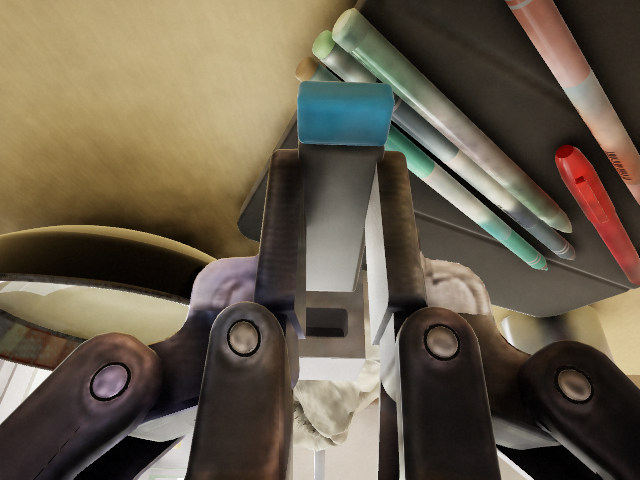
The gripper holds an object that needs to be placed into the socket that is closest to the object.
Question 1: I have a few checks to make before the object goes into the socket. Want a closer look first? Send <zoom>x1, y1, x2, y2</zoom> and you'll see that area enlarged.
<zoom>210, 90, 480, 360</zoom>
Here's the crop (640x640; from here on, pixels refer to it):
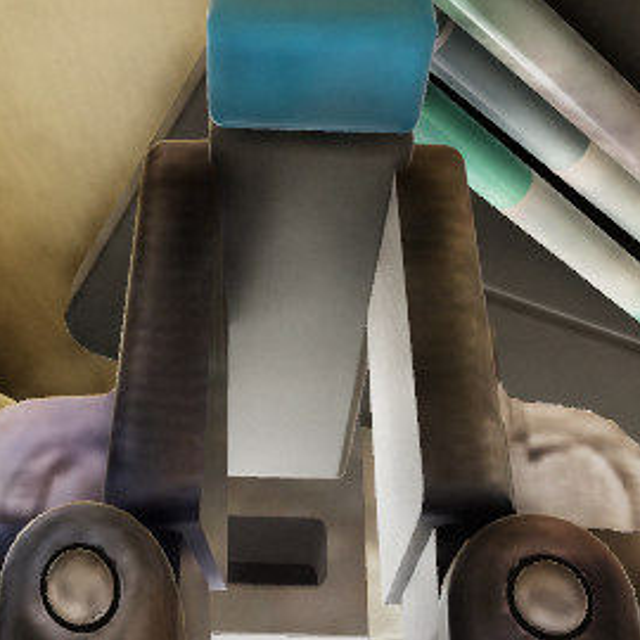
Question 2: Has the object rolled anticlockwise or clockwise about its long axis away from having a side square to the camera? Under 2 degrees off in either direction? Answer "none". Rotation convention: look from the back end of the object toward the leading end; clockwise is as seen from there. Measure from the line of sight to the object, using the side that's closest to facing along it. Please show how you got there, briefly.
Across its leading end, its midline runs from (216, 457) to (344, 461)
Square to the camera, that would run from (217, 453) to (344, 465)
So it's rolled about 4° anticlockwise
Answer: Anticlockwise
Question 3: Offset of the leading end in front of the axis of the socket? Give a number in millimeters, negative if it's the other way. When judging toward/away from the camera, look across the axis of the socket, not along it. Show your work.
Leading end at (280, 459), socket at (259, 549)
Gap along the axis ≈ 34.1 mm
Pushed straight in, it lands at (274, 544)
Its miss has a component of 6.0 px away from the viewer
Scale that way ≈ 5.54 px/mm
Offset = 6.0 / 5.54 = 1.1 mm
Answer: -1.1
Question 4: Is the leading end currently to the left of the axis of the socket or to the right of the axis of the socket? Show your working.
Leading end at (280, 459), socket at (259, 549)
Gap along the axis ≈ 34.1 mm
Pushed straight in, it lands at (274, 544)
Its miss has a component of 14.2 px to the right
Scale that way ≈ 5.77 px/mm
Offset = 14.2 / 5.77 = 2.5 mm
Answer: Right
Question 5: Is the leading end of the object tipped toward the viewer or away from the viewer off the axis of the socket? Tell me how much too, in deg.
Toward, 5 degrees
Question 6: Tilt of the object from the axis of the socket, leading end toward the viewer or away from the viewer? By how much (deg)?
Toward, 5 degrees
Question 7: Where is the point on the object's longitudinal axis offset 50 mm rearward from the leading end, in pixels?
(304, 200)
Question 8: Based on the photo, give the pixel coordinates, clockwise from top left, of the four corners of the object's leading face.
(217, 436), (343, 440), (345, 483), (215, 479)
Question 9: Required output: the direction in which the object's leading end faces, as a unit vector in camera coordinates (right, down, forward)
[-0.03, 0.60, 0.80]
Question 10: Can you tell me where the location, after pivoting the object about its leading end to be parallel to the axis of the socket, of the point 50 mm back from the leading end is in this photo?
(299, 230)
